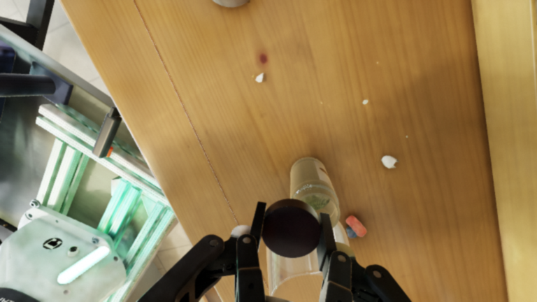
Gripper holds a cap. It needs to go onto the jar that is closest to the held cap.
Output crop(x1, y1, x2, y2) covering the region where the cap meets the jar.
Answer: crop(230, 130, 400, 300)
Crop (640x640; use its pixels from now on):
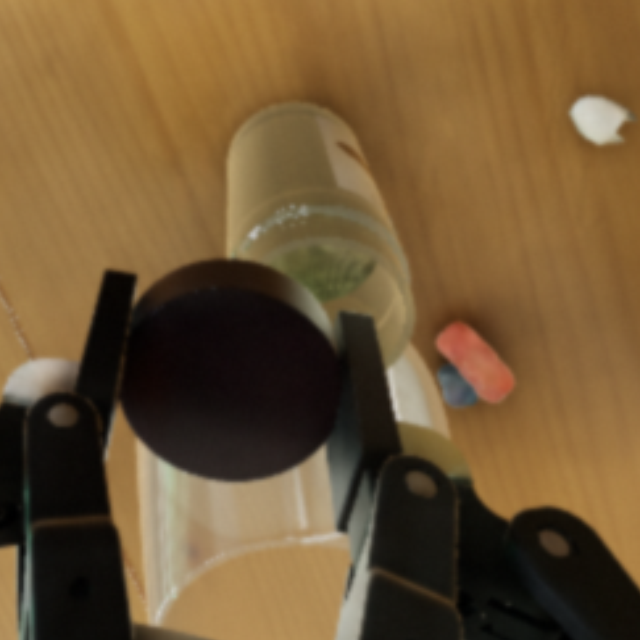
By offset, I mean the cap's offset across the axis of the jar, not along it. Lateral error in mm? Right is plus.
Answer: -20.5 mm
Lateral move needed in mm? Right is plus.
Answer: 20.5 mm
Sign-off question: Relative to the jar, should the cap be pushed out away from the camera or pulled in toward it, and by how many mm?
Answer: In toward the camera, 1.1 mm
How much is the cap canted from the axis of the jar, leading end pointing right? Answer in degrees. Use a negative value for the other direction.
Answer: 0
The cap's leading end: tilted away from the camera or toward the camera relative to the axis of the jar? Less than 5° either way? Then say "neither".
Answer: neither
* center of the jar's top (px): (322, 316)
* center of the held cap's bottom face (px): (228, 352)
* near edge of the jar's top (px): (317, 236)
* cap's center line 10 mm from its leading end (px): (228, 384)
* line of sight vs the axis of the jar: 34°
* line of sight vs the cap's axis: 35°
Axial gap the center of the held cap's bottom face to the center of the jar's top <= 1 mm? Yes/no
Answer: no
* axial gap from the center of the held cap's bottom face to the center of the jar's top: 9.7 mm
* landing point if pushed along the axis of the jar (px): (228, 325)
